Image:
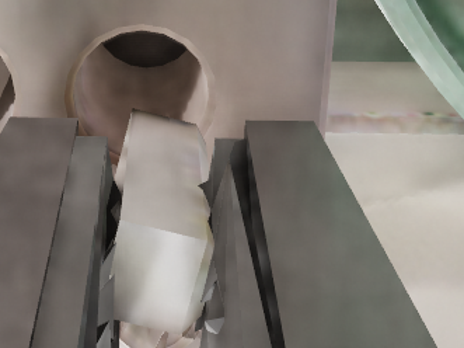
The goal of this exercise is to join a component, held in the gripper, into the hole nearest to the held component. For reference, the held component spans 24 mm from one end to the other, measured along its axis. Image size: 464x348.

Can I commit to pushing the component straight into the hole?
Not yet. Tilt the component's rear end 4.0 degrees further from the camera, pivoting on its leading end. Then push it straight in.
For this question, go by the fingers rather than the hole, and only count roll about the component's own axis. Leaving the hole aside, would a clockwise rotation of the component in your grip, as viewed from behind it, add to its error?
Yes
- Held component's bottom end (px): (161, 154)
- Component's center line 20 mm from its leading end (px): (159, 255)
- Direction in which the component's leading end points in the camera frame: [0.03, -0.33, 0.94]
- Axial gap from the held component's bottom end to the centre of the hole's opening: 12 mm
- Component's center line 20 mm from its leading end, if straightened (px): (159, 276)
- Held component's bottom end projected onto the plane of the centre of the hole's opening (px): (161, 103)
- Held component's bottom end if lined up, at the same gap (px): (137, 148)
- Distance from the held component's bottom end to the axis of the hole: 2 mm
